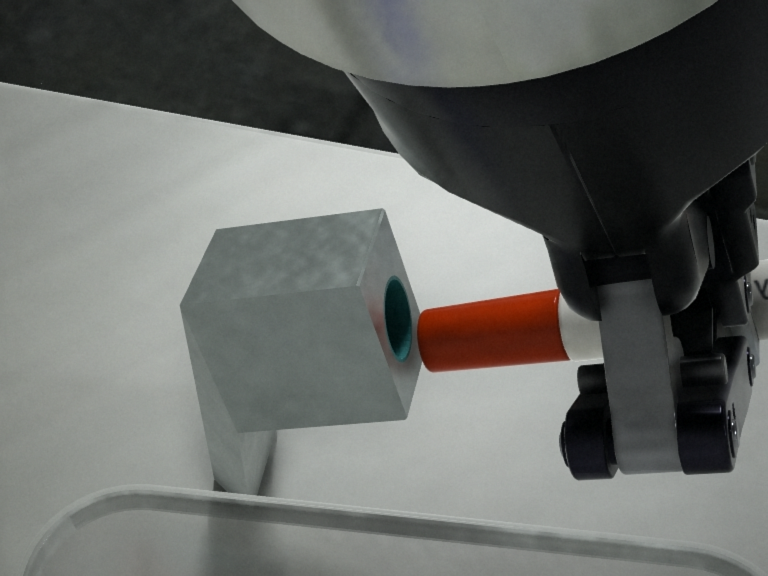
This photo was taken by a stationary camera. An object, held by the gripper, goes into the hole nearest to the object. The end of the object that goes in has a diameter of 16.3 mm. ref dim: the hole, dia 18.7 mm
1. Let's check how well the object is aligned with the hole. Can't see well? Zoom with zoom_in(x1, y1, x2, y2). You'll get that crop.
zoom_in(370, 190, 660, 480)
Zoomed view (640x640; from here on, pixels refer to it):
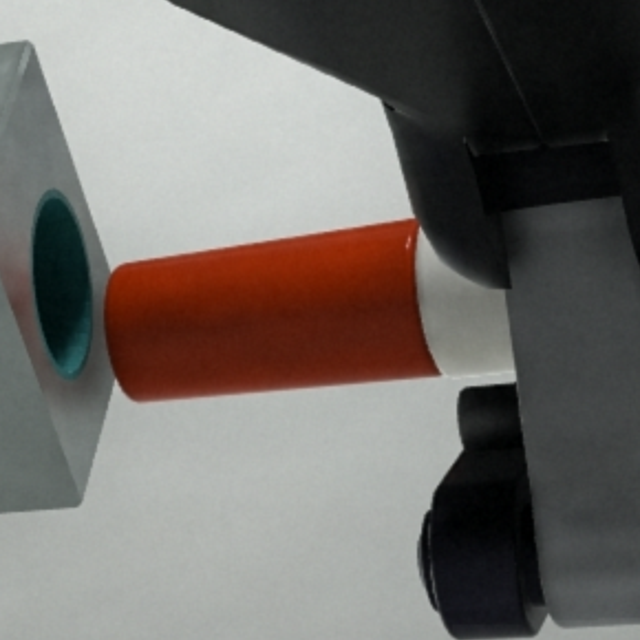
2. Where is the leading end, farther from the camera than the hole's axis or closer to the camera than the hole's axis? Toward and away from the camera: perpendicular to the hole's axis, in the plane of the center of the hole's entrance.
farther
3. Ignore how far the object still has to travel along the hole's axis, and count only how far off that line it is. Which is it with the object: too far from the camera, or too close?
Too far from the camera, 10.1 mm.
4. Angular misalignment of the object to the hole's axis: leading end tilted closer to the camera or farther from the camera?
farther
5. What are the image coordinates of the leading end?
[126, 333]
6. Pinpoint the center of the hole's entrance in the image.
[62, 284]
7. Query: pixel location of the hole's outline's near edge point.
[34, 286]
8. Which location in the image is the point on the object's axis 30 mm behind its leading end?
[391, 301]
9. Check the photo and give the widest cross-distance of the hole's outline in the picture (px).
175 px
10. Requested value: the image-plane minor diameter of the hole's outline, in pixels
55 px
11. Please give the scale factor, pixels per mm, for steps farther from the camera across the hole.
3.0
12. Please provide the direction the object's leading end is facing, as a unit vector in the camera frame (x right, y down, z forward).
[-0.92, 0.13, 0.36]
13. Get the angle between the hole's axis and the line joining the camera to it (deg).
72 deg
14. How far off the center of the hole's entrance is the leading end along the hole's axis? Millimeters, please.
3.5 mm
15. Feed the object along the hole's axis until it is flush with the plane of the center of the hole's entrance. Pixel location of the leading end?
[96, 336]
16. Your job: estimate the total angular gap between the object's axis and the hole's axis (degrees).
3 deg
